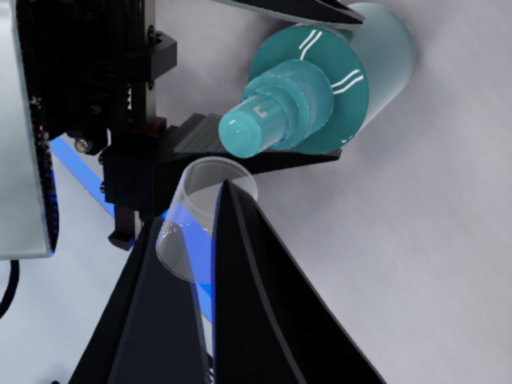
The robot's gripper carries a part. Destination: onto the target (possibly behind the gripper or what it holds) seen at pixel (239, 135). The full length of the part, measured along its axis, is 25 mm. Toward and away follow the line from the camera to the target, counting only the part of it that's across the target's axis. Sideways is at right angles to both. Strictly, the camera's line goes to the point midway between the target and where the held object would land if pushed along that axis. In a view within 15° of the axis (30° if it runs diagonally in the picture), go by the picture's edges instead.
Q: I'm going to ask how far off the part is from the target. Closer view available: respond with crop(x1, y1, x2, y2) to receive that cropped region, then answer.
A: crop(110, 50, 350, 290)
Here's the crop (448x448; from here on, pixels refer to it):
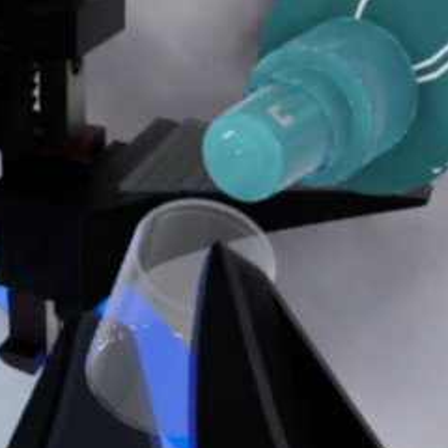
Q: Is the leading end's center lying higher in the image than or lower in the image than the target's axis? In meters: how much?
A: lower, 0.0087 m
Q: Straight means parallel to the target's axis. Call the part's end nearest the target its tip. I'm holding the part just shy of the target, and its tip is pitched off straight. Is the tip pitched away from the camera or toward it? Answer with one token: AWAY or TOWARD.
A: AWAY
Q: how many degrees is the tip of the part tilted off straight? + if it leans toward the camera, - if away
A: -6.8°
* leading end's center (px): [203, 259]
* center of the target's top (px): [241, 159]
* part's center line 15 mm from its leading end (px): [179, 330]
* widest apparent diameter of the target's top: 96 px
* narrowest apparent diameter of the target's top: 76 px
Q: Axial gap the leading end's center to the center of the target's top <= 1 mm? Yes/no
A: no
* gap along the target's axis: 0.0186 m
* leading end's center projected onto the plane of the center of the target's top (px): [266, 211]
